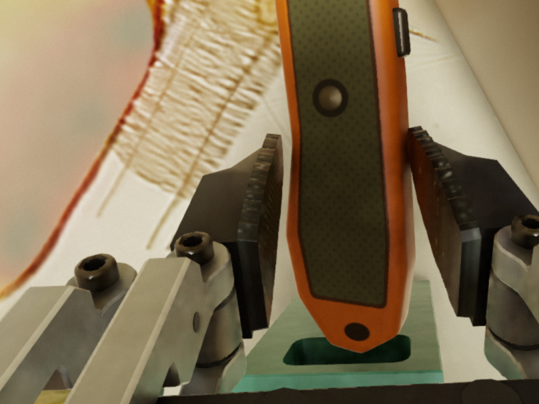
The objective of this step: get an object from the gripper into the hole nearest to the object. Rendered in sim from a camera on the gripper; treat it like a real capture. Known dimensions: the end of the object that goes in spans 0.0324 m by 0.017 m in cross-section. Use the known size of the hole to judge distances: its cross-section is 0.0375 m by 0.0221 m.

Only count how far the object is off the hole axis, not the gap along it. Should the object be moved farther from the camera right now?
Yes

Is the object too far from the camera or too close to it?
Too close to the camera, by 8.9 mm.

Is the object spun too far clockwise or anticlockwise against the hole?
clockwise

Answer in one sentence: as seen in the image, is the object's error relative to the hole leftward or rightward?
Its error is rightward.

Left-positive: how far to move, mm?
3.9 mm

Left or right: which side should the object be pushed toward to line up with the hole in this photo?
left

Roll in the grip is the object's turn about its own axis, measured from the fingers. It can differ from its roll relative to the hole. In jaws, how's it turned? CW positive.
+22.2°

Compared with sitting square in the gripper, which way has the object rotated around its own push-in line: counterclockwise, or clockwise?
It has rotated clockwise, by 22.2 degrees.

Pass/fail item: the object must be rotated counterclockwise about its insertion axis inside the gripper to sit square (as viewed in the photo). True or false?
True

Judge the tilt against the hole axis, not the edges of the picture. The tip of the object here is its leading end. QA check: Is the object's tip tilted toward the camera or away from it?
The tip is tilted 9.2° away from the camera.

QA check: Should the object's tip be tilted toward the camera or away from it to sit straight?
The tip should be tilted 9.2° toward the camera.

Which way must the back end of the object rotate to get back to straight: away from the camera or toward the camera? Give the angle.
Away from the camera, 9.2°
